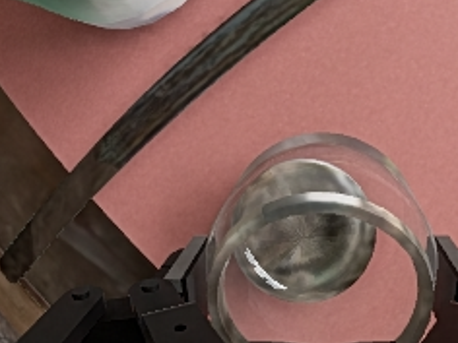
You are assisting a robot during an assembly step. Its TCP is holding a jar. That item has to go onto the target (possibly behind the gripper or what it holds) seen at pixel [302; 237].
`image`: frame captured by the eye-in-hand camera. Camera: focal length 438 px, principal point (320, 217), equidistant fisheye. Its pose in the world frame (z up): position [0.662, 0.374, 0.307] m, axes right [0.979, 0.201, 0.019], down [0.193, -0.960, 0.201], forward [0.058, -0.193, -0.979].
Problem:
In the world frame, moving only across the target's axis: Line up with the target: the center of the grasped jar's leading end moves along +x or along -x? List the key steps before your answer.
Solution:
Move right ≈ -8.7 mm, along [0.98, 0.20, 0.00]
Move down in the image ≈ 11.8 mm, along [0.20, -0.98, 0.00]
x: -8.7 × 0.98 + 11.8 × 0.2 = -6.2 mm
Final answer: -x
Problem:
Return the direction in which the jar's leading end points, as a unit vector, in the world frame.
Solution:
[-0.01, 0.19, -0.98]
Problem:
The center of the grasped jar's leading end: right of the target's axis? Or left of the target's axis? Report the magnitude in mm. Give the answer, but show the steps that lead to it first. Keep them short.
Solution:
Leading end at (322, 221), target at (302, 237)
Gap along the axis ≈ 19.8 mm
Pushed straight on, it lands at (321, 212)
Its miss has a component of 18.9 px right
Scale that way ≈ 2.18 px/mm
Offset = 18.9 / 2.18 = 8.7 mm
Final answer: right, 8.7 mm
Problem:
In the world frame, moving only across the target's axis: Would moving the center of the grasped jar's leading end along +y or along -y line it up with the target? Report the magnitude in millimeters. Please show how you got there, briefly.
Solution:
Move right ≈ -8.7 mm, along [0.98, 0.20, 0.00]
Move down in the image ≈ 11.8 mm, along [0.20, -0.98, 0.00]
y: -8.7 × 0.2 + 11.8 × -0.98 = -13.3 mm
Final answer: -y, 13.3 mm
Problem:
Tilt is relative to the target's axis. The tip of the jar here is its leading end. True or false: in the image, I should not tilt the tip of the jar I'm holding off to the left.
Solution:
False
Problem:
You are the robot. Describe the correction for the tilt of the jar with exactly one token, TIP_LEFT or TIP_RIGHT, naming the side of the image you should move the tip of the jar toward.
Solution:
TIP_LEFT
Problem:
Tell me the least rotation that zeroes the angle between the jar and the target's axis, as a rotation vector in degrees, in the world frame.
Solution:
[-11, 0, 0]
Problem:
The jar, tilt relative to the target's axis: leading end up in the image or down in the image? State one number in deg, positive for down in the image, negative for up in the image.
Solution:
-11
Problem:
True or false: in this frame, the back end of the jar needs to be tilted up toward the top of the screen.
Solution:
True
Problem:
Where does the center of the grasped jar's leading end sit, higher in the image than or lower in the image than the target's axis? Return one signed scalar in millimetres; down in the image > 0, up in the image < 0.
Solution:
-11.8
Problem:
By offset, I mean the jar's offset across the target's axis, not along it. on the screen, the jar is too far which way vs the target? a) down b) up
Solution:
b
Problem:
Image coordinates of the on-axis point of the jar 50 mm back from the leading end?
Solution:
(320, 285)
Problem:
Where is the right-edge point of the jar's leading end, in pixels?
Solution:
(408, 222)
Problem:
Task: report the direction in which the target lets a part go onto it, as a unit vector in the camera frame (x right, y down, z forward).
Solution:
[-0.02, -0.20, 0.98]
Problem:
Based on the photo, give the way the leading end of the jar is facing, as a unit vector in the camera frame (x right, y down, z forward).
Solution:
[0.01, -0.38, 0.92]
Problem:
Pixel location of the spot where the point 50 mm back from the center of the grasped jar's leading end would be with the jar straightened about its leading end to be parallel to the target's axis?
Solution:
(326, 257)
